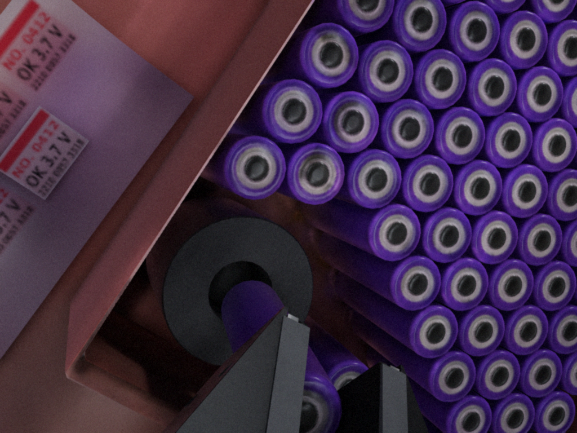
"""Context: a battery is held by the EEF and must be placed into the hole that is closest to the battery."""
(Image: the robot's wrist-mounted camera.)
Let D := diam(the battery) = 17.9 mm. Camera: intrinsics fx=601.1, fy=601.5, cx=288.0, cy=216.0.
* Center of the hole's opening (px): (241, 293)
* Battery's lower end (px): (250, 307)
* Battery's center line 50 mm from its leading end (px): (285, 384)
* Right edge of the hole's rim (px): (272, 290)
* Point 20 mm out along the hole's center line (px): (258, 312)
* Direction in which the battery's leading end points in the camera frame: [-0.22, -0.20, 0.96]
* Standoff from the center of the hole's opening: 6.3 mm
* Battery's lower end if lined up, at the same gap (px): (246, 298)
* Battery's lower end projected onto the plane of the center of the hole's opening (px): (245, 301)

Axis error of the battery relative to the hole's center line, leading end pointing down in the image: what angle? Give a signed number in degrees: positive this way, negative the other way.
-2

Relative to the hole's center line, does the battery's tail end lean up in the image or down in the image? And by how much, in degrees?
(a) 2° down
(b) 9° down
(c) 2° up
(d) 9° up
a

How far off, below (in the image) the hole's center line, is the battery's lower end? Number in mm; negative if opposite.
+3.0

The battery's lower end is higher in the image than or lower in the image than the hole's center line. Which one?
Lower

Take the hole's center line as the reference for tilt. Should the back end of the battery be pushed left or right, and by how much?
Right, 6°
